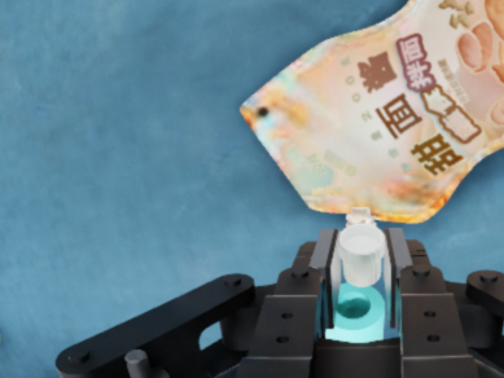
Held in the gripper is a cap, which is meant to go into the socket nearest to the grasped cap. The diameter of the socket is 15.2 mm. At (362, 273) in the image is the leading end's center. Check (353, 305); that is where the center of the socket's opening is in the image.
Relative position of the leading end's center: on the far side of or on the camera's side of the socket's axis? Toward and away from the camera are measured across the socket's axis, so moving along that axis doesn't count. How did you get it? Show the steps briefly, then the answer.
Leading end at (362, 273), socket at (353, 305)
Gap along the axis ≈ 23.4 mm
Pushed straight in, it lands at (362, 309)
Its miss has a component of 4.9 px towards the camera
Scale that way ≈ 1.79 px/mm
Offset = 4.9 / 1.79 = 2.7 mm
Answer: Camera's side
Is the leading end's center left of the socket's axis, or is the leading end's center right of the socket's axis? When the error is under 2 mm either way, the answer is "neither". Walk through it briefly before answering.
Leading end at (362, 273), socket at (353, 305)
Gap along the axis ≈ 23.4 mm
Pushed straight in, it lands at (362, 309)
Its miss has a component of 9.4 px right
Scale that way ≈ 2.32 px/mm
Offset = 9.4 / 2.32 = 4.1 mm
Answer: Right
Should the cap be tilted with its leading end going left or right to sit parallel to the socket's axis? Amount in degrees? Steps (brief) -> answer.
Leading end at (362, 273)
10 mm back along its center line: (361, 255)
If it were straight, that would be at (362, 255)
The difference has a component of 0.4 px left
At about 2.67 px/mm, that's 0.4 / 2.67 = 0.1 mm
Its tail end leans asin(0.1 / 10) = 1° that way, so its leading end points right
Answer: 1° left
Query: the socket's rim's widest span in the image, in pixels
35
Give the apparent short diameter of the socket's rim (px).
27
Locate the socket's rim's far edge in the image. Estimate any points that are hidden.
(352, 291)
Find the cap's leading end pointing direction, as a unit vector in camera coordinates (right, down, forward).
[0.03, 0.86, 0.52]
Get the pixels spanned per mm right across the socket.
2.3
